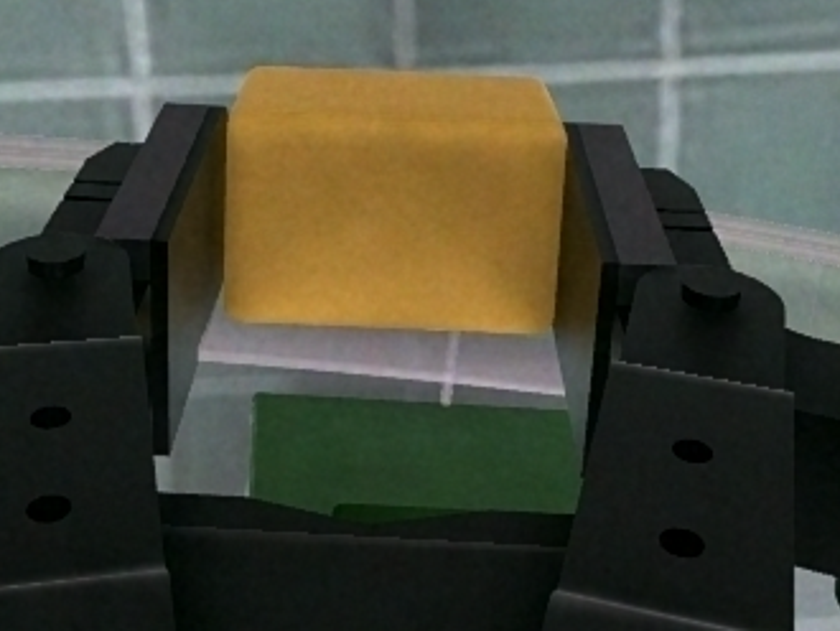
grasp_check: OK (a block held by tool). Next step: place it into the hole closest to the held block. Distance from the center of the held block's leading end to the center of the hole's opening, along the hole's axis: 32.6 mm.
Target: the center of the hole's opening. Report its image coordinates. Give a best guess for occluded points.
(488,562)

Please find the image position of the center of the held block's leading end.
(388,292)

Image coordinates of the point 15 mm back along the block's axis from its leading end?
(393,168)

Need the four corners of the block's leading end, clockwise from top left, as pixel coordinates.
(243,251), (533,263), (554,340), (221,326)

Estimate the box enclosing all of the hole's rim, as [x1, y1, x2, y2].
[331, 502, 664, 630]

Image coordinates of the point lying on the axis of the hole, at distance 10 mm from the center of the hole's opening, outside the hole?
(497,486)

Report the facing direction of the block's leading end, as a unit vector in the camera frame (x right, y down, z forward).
[-0.04, 0.98, 0.20]

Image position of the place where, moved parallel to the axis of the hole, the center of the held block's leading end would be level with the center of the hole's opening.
(361,548)

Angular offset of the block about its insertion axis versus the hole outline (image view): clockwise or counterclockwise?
clockwise

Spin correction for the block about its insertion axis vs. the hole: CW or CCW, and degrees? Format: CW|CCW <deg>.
CCW 4

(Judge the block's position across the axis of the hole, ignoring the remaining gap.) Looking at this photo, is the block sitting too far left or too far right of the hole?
It's sitting too far left.

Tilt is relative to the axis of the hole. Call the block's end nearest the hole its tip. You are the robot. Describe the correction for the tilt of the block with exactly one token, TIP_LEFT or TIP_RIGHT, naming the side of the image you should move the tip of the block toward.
TIP_LEFT

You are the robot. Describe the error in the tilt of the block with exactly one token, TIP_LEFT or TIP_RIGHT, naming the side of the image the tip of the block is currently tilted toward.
TIP_RIGHT
